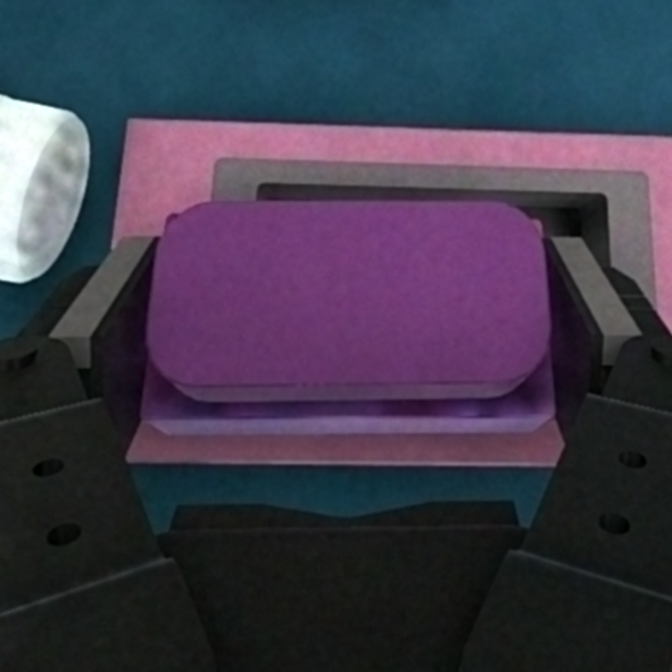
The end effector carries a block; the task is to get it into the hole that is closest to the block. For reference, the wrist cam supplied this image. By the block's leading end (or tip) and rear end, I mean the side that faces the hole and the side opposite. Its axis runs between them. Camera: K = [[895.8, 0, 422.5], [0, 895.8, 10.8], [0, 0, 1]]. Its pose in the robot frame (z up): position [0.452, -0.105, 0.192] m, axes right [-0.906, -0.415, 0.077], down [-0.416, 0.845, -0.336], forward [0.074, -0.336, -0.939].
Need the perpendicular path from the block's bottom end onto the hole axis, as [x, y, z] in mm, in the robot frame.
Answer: [-9.2, -14.1, 0.0]
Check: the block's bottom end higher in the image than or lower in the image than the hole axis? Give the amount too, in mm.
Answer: Lower, 9.0 mm
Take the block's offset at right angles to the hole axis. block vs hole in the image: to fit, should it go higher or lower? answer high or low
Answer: high
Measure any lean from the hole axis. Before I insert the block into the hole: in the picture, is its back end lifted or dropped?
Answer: Lifted
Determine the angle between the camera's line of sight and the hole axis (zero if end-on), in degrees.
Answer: 6 deg
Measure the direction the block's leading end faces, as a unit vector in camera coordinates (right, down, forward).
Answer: [-0.07, 0.51, 0.86]
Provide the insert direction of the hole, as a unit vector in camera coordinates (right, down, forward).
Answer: [-0.08, 0.34, 0.94]
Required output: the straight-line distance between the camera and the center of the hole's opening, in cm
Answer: 17.4 cm
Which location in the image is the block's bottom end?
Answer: x=355, y=338
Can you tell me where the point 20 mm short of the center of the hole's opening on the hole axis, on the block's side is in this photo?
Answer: x=443, y=281
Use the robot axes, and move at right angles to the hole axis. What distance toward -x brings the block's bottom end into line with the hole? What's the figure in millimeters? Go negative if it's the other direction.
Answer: 9.2
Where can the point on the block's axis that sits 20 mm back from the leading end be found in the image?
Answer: x=356, y=313
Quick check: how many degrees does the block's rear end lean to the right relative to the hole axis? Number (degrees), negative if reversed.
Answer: 0
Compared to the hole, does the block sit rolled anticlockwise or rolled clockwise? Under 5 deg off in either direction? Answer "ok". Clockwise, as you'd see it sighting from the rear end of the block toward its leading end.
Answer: ok
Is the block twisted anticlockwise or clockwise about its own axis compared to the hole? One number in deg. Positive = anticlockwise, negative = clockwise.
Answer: 1
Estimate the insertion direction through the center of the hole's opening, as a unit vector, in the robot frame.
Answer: [0.00, 0.00, -1.00]
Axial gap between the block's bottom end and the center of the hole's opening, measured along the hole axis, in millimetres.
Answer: Can't tell exactly when looking along the axis: probably 0 to 15 mm. A look from the side would help.
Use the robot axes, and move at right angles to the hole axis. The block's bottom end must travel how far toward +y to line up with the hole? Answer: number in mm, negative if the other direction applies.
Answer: -14.1
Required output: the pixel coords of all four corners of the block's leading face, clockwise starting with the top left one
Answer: x=188, y=249, x=522, y=253, x=534, y=434, x=164, y=435
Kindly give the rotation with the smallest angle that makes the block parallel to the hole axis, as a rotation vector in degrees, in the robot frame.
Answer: [-10, -5, 0]
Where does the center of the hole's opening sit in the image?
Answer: x=433, y=286
